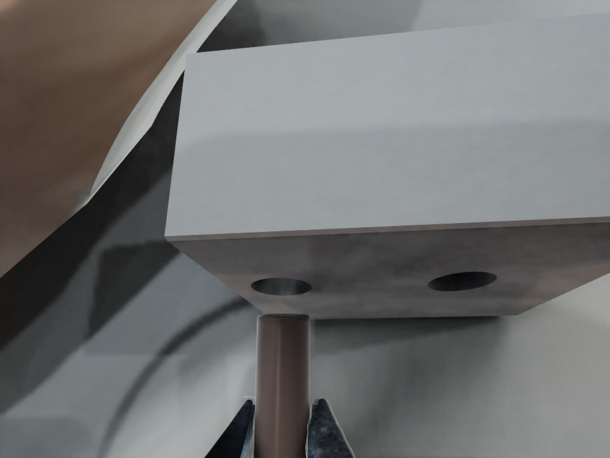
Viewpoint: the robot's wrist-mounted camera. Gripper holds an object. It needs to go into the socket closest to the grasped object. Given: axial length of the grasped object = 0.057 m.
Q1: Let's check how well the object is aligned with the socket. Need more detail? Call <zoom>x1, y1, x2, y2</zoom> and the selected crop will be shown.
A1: <zoom>150, 158, 450, 458</zoom>
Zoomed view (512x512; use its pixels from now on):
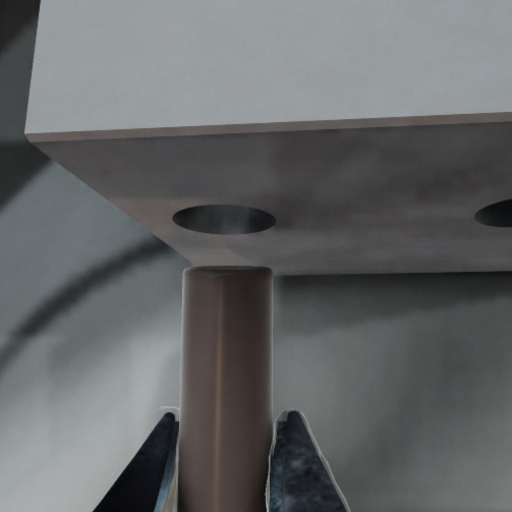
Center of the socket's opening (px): [224, 220]
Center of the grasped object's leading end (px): [228, 267]
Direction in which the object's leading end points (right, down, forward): [0.00, -0.99, 0.16]
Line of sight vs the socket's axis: 78°
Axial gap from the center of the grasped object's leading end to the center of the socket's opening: 5.9 mm
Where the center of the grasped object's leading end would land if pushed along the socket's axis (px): [229, 224]
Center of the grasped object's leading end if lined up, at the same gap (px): [223, 264]
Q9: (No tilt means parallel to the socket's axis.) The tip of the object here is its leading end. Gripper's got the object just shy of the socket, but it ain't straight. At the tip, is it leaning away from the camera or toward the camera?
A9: Toward
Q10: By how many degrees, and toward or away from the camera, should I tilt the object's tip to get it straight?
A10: 11 degrees, away from the camera.
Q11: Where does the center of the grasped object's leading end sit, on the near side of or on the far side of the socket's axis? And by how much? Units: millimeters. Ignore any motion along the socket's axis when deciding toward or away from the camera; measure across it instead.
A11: Far side, 2.1 mm
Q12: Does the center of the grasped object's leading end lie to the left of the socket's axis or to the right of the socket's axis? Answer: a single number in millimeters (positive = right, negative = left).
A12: 0.6
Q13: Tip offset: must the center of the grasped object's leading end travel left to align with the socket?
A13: Yes
